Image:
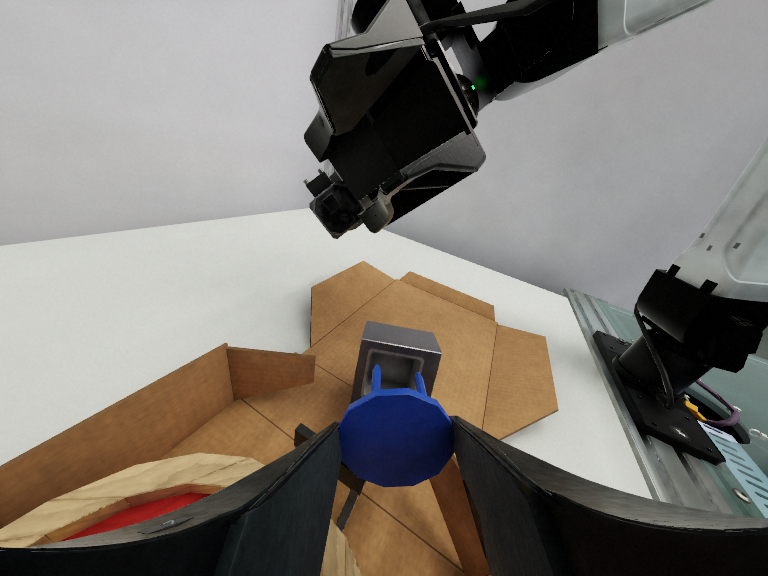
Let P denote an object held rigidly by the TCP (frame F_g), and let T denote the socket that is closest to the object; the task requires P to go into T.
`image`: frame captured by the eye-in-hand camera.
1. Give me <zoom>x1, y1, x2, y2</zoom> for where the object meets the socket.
<zoom>320, 310, 480, 470</zoom>
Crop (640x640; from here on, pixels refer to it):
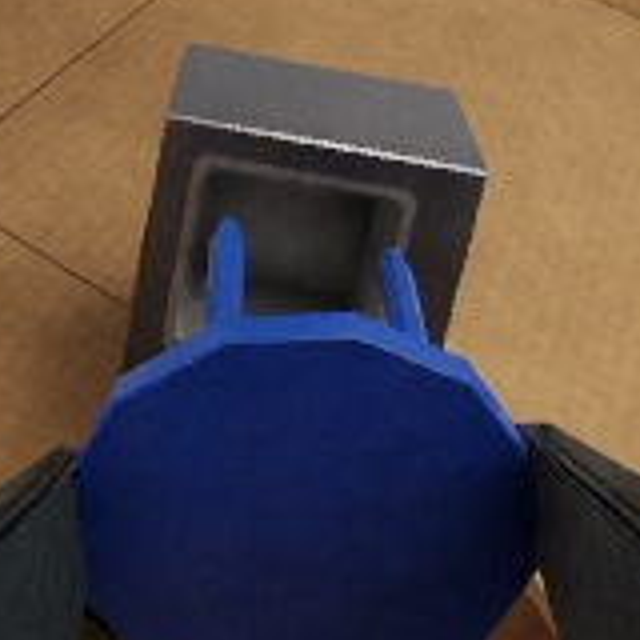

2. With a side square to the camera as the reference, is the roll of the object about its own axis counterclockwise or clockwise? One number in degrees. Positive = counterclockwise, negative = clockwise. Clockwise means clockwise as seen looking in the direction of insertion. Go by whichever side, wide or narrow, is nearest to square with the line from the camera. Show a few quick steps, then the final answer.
Across its leading end, its midline runs from [204, 292] to [380, 322]
Square to the camera, that would run from [202, 310] to [383, 303]
So it's rolled about 14° clockwise
Answer: -14

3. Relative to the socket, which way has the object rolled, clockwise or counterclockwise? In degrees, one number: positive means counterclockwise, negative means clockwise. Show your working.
Across its leading end, its midline runs from [204, 292] to [380, 322]
Matched to the socket, that would run from [203, 293] to [381, 321]
So it's rolled about 1° clockwise
Answer: -1

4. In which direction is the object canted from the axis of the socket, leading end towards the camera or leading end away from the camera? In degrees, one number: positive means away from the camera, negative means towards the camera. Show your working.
If it were straight, the object would be seen about 34° from end-on
It's seen about 38° from end-on
Its rear end leans 38 - 34 = 4° away from the camera, so its leading end points towards the camera
Answer: -4

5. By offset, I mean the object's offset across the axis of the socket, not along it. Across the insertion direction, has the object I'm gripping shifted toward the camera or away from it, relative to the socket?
It has shifted toward the camera.

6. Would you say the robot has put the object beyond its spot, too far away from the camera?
No
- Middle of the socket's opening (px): [286, 272]
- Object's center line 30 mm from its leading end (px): [300, 475]
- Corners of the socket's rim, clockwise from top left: [205, 164], [406, 200], [364, 376], [172, 341]
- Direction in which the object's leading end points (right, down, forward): [0.01, -0.27, 0.96]
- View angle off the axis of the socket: 33°
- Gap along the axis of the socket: 16.4 mm
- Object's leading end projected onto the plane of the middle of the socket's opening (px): [292, 246]
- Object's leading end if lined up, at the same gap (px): [286, 336]
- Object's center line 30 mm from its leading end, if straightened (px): [294, 462]
